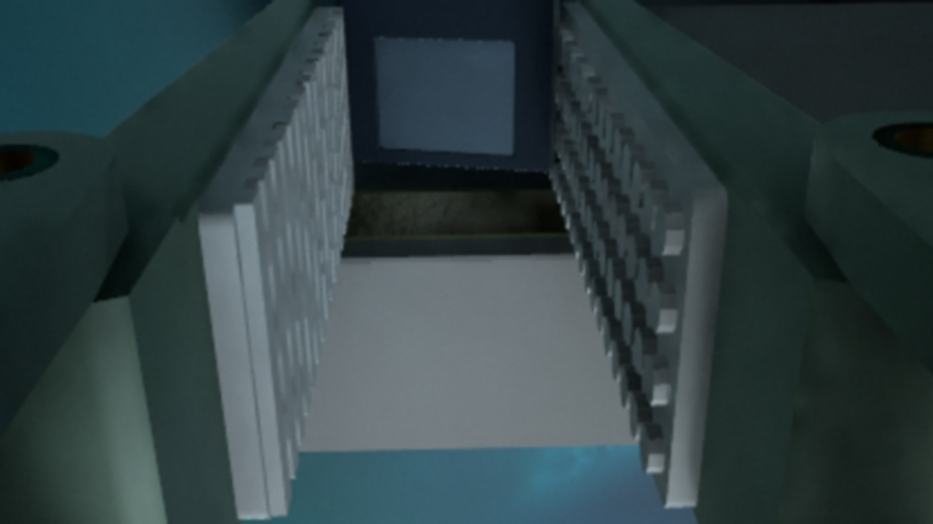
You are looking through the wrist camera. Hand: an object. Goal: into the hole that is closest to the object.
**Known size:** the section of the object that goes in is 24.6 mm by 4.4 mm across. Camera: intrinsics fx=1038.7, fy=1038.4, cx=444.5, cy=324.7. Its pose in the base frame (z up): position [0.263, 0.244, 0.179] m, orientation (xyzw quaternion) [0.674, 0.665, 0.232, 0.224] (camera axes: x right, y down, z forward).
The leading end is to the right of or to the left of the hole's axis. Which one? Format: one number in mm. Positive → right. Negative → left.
-0.7
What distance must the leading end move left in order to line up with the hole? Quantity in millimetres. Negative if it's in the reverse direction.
-0.7
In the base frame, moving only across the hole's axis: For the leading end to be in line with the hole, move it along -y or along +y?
+y
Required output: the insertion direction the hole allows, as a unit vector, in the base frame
[1.00, 0.00, 0.00]
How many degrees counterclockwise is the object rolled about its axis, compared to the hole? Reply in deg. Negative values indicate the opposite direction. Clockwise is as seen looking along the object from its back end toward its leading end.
-15
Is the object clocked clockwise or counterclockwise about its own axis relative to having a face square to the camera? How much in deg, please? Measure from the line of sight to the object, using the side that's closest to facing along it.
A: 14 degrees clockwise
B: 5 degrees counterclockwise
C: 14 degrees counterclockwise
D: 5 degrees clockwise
A
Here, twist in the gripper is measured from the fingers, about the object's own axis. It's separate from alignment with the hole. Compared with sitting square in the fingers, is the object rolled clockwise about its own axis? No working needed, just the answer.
yes
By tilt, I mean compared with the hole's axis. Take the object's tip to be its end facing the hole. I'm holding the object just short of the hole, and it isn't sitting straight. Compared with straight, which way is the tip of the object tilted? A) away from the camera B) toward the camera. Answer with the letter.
B
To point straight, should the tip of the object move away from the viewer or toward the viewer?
away
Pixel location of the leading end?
(450, 160)
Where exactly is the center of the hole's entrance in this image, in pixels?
(455, 212)
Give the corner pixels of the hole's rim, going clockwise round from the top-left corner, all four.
(335, 194), (573, 189), (583, 232), (330, 237)
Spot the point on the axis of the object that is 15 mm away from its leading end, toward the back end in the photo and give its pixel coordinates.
(447, 31)
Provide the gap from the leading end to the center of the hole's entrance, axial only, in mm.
7.4 mm
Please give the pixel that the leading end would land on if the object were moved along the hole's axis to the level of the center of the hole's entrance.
(450, 214)
